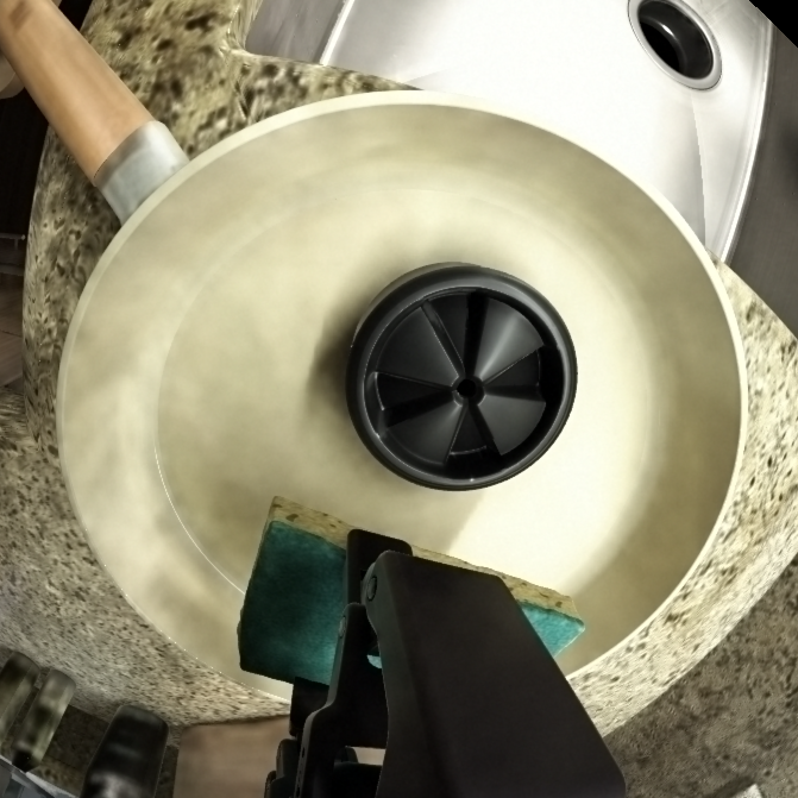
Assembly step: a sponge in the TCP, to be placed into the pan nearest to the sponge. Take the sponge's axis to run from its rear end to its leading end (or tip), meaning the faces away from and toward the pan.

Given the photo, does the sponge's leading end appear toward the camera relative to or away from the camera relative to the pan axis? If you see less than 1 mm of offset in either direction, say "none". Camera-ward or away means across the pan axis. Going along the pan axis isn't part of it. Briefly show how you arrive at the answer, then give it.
Leading end at (397, 617), pan at (416, 547)
Gap along the axis ≈ 10.1 mm
Pushed straight in, it lands at (397, 598)
Its miss has a component of 49.3 px away from the camera
Scale that way ≈ 1.83 px/mm
Offset = 49.3 / 1.83 = 26.9 mm
Answer: Away
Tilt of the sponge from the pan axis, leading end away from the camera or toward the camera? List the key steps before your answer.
Leading end at (397, 617)
10 mm back along its center line: (396, 636)
If it were straight, that would be at (398, 638)
The difference has a component of 1.9 px toward the camera
At about 1.57 px/mm, that's 1.9 / 1.57 = 1.2 mm
Its rear end leans asin(1.2 / 10) = 7° that way, so its leading end points away from the camera
Answer: Away
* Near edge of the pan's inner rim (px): (376, 103)
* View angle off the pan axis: 42°
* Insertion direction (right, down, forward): [0.07, -0.49, 0.87]
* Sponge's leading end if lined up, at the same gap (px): (418, 567)
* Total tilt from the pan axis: 8°
